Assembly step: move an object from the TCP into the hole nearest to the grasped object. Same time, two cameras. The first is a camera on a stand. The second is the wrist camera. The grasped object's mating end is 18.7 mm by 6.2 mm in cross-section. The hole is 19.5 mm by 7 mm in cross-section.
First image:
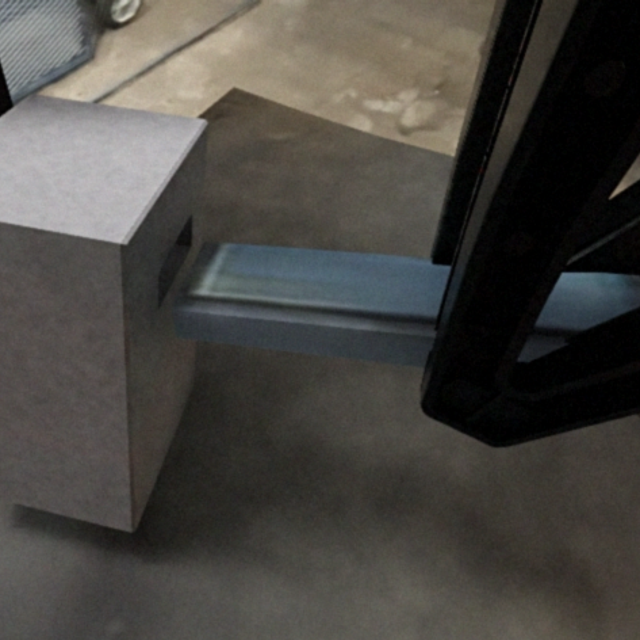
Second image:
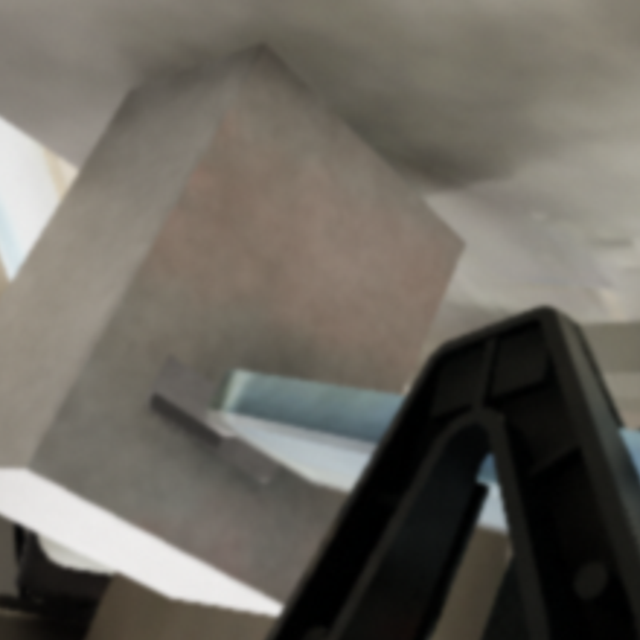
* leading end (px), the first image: (191, 285)
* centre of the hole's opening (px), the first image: (176, 258)
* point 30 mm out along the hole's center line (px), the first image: (363, 292)
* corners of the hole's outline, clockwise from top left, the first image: (193, 210), (191, 247), (158, 310), (158, 271)
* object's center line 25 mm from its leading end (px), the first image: (353, 301)
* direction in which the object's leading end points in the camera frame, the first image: [-0.96, -0.13, 0.26]
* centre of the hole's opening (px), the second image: (221, 422)
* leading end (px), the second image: (274, 429)
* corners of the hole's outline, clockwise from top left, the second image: (169, 353), (292, 436), (269, 486), (140, 406)
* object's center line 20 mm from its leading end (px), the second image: (381, 453)
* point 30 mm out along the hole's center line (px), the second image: (394, 421)
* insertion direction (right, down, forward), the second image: [-0.78, 0.01, 0.62]
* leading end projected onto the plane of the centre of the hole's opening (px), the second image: (255, 429)
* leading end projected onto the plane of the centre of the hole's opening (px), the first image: (168, 281)
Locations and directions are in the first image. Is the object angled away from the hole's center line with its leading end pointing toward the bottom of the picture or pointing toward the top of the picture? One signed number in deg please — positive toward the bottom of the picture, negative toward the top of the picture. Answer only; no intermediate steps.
5
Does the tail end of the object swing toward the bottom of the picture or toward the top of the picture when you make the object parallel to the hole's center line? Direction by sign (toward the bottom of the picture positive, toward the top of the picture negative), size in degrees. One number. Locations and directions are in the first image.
5
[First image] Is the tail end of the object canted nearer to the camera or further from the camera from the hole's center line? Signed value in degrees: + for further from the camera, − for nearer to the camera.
-6
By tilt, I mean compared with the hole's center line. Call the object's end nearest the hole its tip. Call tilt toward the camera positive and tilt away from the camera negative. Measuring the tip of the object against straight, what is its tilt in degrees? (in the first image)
-6°
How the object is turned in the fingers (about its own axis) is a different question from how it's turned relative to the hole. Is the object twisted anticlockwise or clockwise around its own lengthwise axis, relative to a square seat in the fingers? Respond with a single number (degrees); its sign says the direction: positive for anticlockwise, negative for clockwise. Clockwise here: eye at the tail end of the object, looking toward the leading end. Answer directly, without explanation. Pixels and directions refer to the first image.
-2
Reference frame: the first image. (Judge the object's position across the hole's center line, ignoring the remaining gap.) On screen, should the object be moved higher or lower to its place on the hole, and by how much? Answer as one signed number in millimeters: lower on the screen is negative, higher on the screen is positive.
+3.8 mm
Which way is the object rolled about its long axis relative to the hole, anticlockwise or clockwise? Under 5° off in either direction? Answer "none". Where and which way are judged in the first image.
none
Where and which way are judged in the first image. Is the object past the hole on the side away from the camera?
No
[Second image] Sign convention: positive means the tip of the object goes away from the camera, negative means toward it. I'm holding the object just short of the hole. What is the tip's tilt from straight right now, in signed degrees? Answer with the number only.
2
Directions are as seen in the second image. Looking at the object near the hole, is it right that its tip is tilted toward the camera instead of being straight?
No
